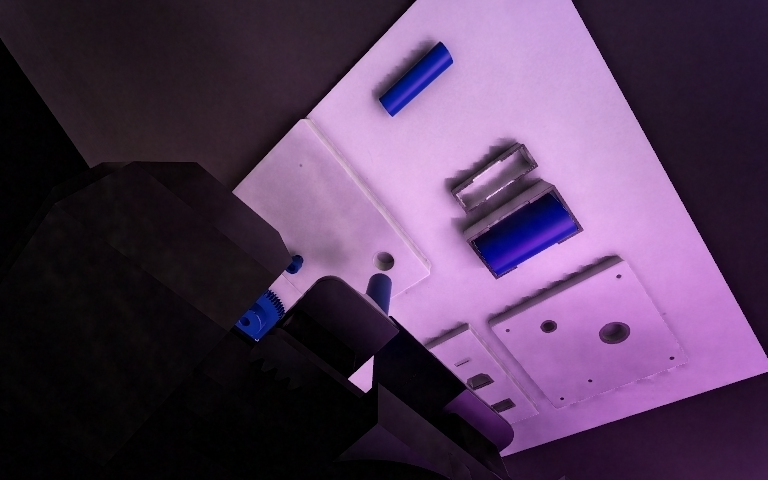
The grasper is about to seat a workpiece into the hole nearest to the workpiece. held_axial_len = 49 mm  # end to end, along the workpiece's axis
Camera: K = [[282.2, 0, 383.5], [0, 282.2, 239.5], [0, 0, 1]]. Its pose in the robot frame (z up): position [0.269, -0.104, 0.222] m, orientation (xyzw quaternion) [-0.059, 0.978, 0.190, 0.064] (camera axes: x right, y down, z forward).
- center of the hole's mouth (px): (383, 261)
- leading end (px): (380, 283)
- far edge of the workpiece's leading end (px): (377, 292)
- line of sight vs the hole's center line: 27 deg
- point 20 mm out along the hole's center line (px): (379, 273)
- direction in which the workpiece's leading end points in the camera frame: [0.09, -0.37, 0.92]
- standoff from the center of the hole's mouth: 38.2 mm
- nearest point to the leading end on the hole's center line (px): (375, 285)
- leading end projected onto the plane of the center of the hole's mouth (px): (388, 259)
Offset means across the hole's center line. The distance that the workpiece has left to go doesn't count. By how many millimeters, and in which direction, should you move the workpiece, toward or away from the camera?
3.3 mm away from the camera
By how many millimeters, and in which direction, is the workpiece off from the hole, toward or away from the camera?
3.3 mm toward the camera
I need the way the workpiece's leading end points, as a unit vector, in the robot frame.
[0.06, 0.00, -1.00]
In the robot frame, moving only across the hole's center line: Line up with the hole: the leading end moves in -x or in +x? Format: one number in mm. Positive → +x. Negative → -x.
3.3
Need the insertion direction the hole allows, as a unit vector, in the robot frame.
[0.00, 0.00, -1.00]
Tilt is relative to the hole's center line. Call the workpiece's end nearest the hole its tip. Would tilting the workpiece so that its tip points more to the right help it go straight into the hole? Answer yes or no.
yes
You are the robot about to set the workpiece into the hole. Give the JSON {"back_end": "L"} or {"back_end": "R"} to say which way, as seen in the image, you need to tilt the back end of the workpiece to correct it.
{"back_end": "L"}
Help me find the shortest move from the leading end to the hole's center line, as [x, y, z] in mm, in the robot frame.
[3.3, 2.7, 0.0]
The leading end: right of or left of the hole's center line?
right
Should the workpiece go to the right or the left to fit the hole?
It should go to the left.
